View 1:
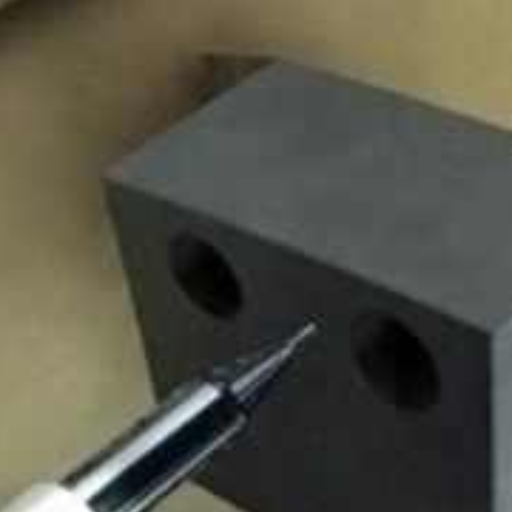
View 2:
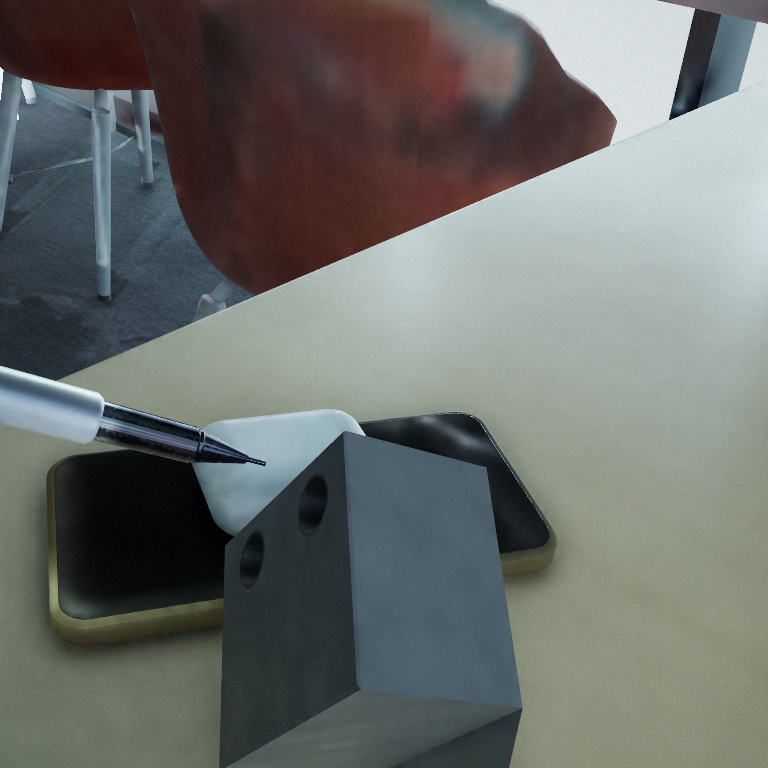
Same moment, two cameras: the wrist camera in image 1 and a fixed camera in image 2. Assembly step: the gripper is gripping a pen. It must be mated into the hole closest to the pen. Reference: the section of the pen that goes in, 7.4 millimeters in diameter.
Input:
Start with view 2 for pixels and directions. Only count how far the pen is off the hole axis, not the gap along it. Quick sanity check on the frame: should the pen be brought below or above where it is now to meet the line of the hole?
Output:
Below

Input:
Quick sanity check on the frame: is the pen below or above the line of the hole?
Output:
Above

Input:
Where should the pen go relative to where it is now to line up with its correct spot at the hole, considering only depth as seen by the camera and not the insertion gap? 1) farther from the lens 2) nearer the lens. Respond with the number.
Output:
2

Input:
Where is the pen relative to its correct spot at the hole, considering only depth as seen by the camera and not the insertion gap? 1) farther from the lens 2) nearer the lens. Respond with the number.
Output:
1
